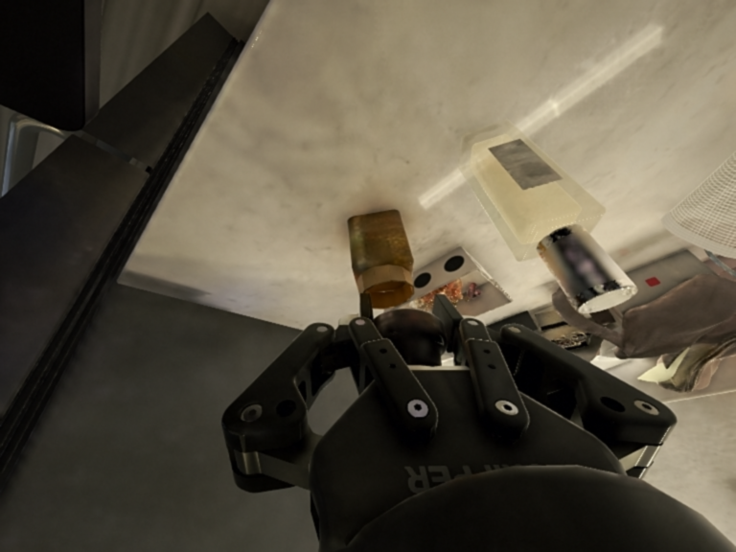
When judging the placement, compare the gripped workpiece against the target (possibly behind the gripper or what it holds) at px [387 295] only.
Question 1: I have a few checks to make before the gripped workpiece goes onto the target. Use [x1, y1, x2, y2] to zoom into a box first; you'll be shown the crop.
[310, 220, 480, 390]
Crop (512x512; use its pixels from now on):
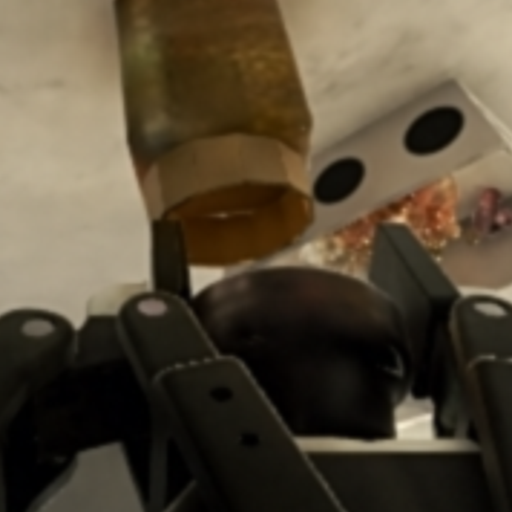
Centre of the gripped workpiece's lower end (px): (287, 325)
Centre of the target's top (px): (234, 227)
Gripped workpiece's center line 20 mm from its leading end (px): (294, 416)
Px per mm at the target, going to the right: 4.3
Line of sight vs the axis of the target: 61°
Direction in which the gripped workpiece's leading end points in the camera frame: [0.04, -0.69, 0.72]
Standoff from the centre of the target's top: 27.1 mm
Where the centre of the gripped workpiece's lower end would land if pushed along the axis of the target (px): (260, 214)

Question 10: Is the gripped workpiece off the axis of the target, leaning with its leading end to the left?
No

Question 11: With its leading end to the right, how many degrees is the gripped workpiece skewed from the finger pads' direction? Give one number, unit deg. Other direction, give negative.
4

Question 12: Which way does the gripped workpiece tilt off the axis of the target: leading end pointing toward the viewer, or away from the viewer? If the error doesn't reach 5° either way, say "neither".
Away

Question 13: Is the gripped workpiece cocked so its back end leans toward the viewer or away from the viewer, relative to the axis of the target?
Toward
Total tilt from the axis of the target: 15°
